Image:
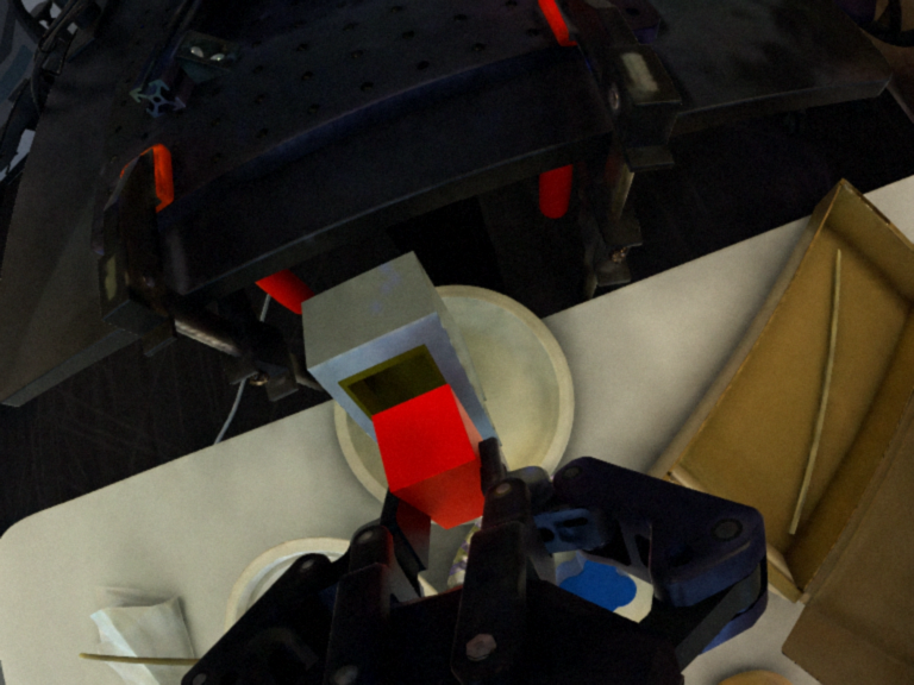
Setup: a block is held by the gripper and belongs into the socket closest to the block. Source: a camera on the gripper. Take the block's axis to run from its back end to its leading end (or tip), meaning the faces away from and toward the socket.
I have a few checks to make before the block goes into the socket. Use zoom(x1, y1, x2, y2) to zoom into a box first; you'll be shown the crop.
zoom(250, 300, 560, 610)
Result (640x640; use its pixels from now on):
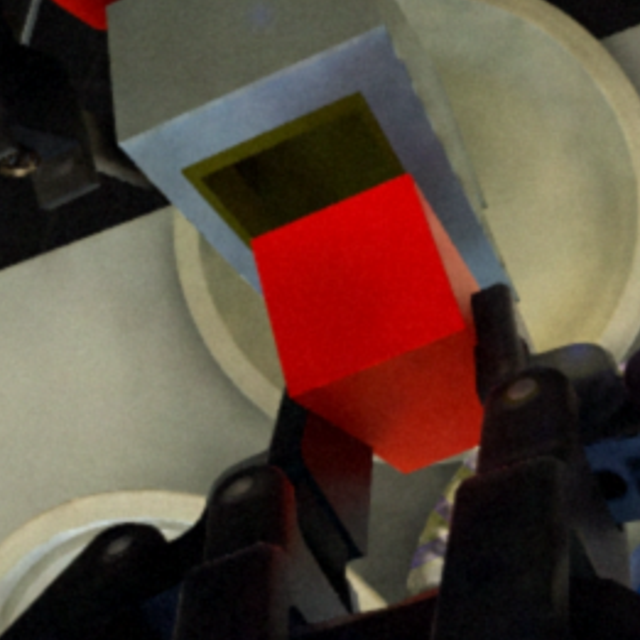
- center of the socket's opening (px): (338, 228)
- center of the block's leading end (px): (384, 275)
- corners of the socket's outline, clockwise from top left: (199, 177), (357, 108), (449, 266), (324, 318)
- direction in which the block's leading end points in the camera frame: [-0.30, -0.74, 0.61]
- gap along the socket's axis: 14.9 mm
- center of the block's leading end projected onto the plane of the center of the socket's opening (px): (364, 213)

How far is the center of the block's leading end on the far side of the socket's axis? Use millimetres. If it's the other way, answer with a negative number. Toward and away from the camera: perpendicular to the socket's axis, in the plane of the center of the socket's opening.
-2.2

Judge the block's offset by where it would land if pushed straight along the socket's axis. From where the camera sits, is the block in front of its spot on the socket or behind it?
in front

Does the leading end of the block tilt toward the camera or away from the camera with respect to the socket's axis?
toward

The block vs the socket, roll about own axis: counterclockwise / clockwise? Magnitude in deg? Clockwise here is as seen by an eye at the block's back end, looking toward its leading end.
1 degree counterclockwise

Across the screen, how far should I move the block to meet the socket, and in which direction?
5.8 mm to the left

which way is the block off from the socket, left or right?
right
